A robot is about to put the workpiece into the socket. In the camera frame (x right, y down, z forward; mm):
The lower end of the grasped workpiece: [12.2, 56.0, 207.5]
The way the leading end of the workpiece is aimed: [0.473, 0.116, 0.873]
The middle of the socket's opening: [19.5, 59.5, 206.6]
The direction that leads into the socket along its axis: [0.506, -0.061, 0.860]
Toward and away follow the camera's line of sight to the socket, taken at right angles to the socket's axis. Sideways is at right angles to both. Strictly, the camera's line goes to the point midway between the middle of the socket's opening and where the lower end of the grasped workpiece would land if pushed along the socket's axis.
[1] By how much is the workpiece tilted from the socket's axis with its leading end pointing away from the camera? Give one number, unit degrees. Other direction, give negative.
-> 8

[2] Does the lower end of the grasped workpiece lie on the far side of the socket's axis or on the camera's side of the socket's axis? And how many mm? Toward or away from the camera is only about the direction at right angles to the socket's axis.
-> Far side, 3.1 mm

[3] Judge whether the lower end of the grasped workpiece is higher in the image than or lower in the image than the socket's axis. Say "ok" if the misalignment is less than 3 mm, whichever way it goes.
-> Higher

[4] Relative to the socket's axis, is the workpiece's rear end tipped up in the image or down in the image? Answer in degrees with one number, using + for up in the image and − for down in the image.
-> 7
